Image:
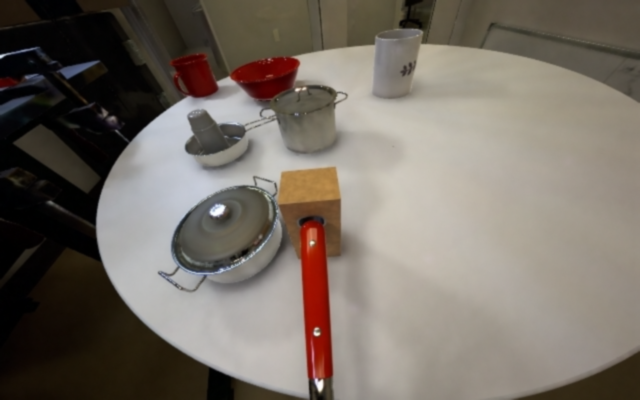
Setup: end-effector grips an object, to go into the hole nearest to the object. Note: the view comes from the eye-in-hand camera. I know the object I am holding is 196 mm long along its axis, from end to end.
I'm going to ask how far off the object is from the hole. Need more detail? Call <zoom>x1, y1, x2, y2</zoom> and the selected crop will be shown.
<zoom>270, 190, 390, 310</zoom>
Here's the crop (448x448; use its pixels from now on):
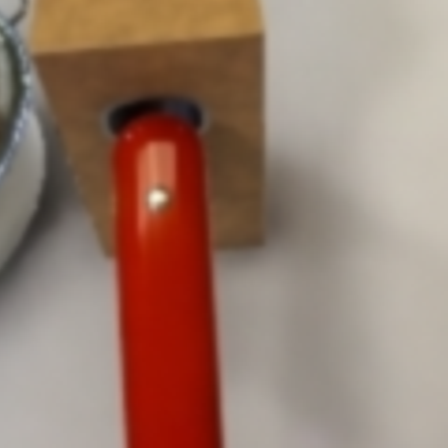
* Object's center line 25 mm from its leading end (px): (164, 244)
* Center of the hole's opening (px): (155, 121)
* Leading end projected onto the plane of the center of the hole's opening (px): (156, 110)
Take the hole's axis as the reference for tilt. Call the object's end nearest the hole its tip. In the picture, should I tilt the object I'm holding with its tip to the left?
No
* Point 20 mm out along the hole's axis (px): (157, 210)
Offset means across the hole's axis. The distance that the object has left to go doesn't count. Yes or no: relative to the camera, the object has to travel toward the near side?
No
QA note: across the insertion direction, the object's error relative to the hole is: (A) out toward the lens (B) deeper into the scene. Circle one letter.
A
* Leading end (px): (156, 115)
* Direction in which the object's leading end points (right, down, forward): [-0.07, -0.88, 0.46]
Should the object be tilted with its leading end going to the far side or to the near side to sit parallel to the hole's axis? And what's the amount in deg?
14° to the far side
